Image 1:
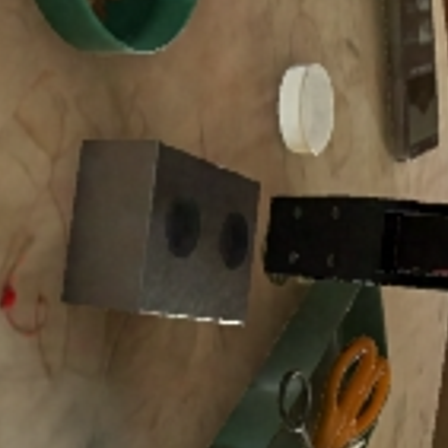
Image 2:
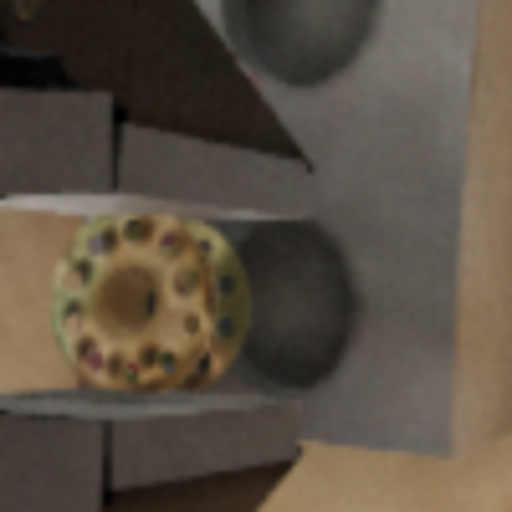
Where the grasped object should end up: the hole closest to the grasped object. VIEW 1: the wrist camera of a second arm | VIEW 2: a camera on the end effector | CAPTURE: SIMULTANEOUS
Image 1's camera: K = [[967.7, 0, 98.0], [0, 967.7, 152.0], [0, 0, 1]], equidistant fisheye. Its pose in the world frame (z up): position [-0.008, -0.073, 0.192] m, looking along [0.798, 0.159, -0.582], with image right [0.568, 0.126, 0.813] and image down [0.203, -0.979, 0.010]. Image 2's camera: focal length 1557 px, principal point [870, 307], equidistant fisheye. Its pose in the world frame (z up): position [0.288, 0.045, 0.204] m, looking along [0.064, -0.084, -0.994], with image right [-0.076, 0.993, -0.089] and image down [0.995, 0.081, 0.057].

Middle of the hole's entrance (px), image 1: [234, 240]
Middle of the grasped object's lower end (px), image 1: [275, 257]
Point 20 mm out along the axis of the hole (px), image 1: [284, 243]
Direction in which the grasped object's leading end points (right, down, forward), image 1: [-0.78, 0.15, 0.61]
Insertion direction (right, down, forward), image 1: [-0.81, -0.01, 0.58]
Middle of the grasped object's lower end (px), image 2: [170, 306]
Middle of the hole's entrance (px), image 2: [276, 302]
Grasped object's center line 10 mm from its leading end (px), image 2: [136, 306]
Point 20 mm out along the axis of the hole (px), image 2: [197, 312]
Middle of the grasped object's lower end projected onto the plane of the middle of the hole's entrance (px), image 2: [239, 298]
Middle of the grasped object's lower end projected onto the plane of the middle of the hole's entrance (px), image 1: [233, 254]
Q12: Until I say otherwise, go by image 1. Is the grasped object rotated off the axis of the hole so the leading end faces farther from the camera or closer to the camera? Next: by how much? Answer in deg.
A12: Farther, 3 deg
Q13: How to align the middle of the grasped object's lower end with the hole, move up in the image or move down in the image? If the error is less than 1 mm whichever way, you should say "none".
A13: Up
